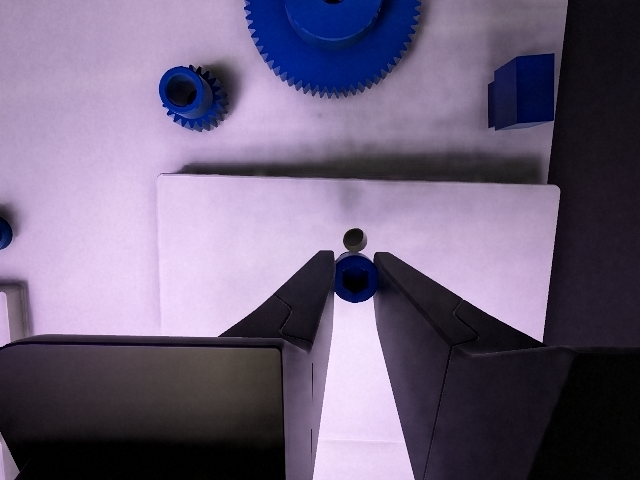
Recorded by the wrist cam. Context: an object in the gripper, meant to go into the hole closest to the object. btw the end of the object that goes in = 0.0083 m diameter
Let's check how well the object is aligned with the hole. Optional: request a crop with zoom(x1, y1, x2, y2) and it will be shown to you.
zoom(300, 210, 400, 310)
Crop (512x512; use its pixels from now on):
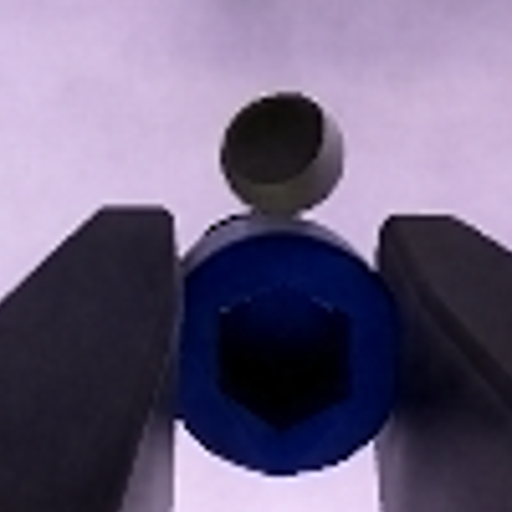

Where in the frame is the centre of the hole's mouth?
x=283, y=154

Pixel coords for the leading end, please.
x=251, y=273

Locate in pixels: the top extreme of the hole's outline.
x=283, y=93

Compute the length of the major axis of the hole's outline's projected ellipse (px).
123

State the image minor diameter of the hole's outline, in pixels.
119

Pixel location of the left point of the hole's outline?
x=221, y=154

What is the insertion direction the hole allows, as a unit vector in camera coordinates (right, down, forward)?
[0.01, -0.15, 0.99]

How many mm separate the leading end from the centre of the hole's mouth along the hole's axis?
Unclear from nearly end-on: probably 15 to 30 mm. A look from the side would settle it.

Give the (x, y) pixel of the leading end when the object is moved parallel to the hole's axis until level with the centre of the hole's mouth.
x=236, y=226

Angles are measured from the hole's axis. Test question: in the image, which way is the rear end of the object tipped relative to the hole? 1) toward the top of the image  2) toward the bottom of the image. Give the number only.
1

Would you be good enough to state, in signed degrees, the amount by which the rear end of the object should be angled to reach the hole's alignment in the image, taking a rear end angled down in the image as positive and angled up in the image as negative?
+3°

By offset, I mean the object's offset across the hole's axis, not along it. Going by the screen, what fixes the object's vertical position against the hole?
Bring it higher

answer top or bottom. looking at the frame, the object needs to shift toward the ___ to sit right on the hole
top

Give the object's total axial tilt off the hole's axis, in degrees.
4
